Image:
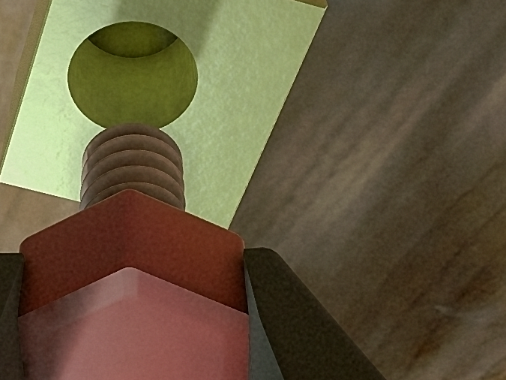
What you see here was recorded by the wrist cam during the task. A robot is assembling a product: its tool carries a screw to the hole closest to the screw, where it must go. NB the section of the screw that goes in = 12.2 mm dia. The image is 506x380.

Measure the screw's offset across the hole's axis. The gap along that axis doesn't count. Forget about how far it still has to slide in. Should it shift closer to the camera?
Yes

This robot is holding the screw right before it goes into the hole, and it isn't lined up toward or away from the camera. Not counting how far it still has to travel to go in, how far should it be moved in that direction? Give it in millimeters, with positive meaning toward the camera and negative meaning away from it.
+5.5 mm

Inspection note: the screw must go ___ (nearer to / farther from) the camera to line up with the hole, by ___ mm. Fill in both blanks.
Nearer to, 5.5 mm
